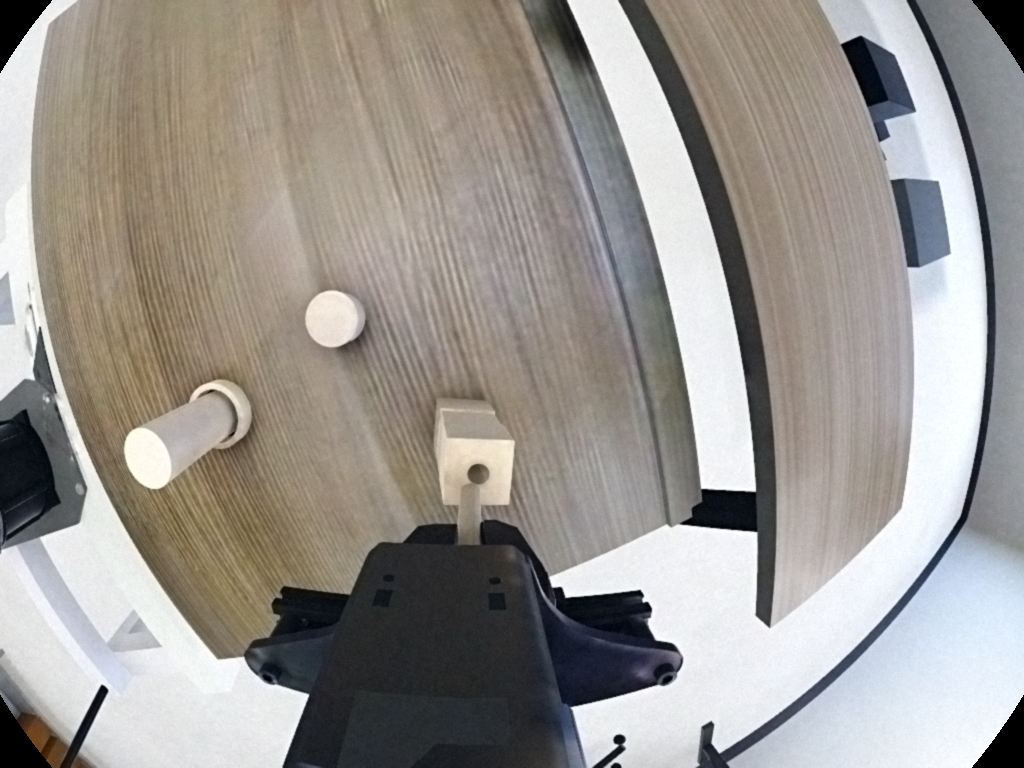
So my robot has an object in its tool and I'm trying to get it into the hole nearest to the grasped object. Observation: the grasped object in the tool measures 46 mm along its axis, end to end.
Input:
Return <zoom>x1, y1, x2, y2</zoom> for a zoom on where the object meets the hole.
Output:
<zoom>440, 440, 540, 540</zoom>
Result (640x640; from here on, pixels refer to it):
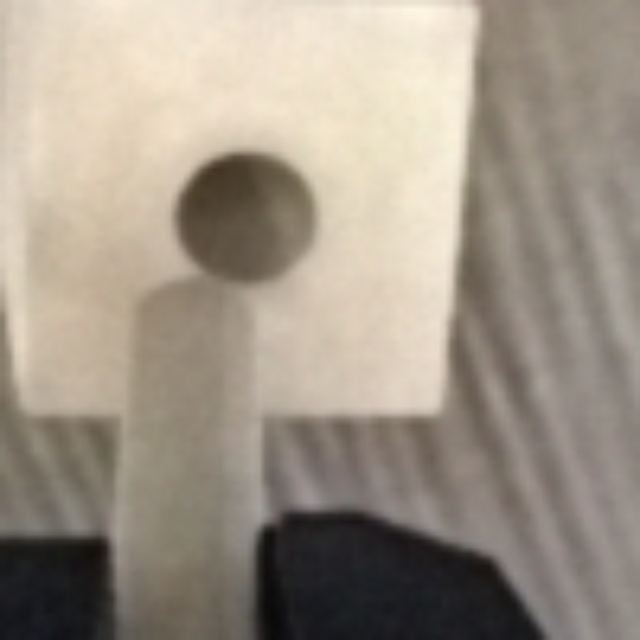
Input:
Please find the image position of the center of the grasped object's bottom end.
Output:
(193, 332)
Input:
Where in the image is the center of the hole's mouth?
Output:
(245, 220)
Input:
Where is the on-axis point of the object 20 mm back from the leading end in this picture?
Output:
(189, 499)
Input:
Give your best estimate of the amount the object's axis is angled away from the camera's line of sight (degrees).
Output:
29.9
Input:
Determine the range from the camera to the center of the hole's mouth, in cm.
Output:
17.5 cm
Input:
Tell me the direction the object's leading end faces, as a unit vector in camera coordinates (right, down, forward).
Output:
[-0.08, -0.26, 0.96]
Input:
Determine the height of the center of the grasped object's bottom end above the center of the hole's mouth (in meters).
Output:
0.0028
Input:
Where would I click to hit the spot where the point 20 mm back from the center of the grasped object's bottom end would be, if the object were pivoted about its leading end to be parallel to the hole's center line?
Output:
(238, 473)
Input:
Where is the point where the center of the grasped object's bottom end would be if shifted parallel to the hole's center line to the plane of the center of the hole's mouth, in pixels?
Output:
(187, 314)
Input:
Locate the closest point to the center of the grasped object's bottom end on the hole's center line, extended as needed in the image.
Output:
(252, 236)
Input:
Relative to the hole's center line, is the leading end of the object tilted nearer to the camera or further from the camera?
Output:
nearer
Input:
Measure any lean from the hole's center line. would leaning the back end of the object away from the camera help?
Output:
no
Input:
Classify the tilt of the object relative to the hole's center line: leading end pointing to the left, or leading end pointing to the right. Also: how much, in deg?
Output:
9.3° right
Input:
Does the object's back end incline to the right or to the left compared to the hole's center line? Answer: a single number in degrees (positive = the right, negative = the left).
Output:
-9.3
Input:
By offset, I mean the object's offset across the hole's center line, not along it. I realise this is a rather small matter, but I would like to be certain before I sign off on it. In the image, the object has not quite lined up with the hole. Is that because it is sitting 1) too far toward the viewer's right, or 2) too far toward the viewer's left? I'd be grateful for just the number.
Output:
2
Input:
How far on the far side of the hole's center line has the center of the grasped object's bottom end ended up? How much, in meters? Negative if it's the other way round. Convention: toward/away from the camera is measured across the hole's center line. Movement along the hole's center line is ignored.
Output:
+0.0051
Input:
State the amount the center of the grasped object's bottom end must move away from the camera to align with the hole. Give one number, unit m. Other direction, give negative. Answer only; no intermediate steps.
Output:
-0.0051
